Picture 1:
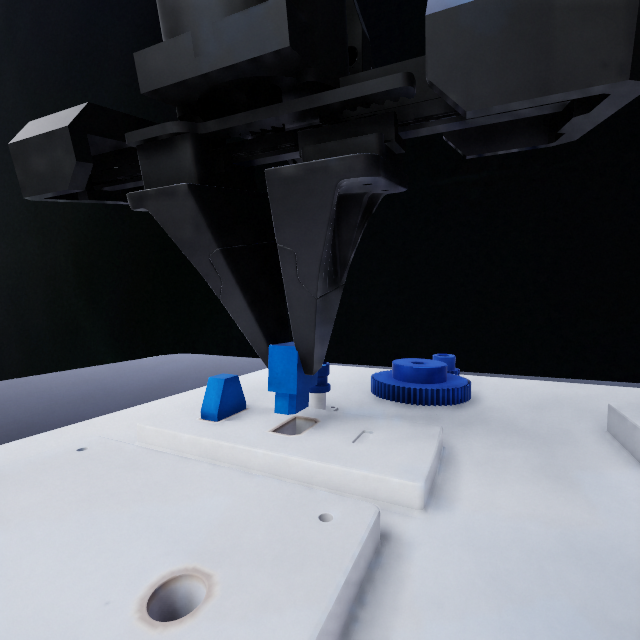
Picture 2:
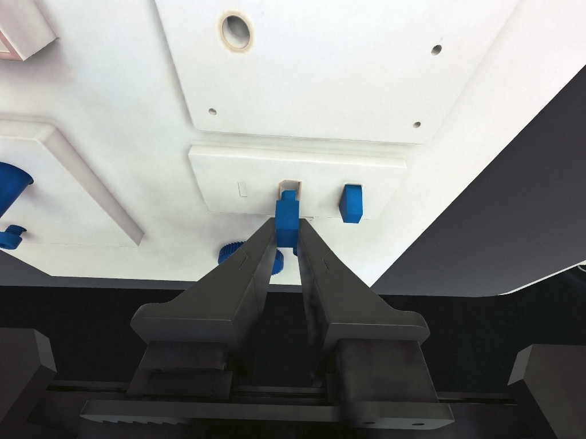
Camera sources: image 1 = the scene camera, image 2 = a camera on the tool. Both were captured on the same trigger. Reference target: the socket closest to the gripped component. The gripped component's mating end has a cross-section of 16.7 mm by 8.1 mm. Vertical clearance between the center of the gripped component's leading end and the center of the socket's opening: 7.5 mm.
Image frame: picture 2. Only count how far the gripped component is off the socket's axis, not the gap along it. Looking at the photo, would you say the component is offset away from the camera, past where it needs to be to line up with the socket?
No
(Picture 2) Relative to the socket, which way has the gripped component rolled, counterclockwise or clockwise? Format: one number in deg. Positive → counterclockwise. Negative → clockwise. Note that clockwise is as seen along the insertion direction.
3
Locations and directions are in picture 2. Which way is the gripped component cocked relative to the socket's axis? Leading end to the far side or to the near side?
Near side
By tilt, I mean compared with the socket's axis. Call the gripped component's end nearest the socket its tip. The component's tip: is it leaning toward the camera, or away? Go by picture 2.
toward
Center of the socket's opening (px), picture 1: (296, 425)
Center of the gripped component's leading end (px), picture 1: (293, 409)
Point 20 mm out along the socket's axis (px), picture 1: (296, 376)
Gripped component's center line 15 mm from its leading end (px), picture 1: (294, 371)
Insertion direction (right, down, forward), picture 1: [0.00, 1.00, 0.04]
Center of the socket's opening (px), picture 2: (289, 192)
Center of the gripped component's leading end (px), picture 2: (288, 199)
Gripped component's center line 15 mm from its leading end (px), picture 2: (287, 221)
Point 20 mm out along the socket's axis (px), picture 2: (288, 219)
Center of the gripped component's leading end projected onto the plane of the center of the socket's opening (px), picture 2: (289, 189)
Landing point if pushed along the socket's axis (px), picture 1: (293, 427)
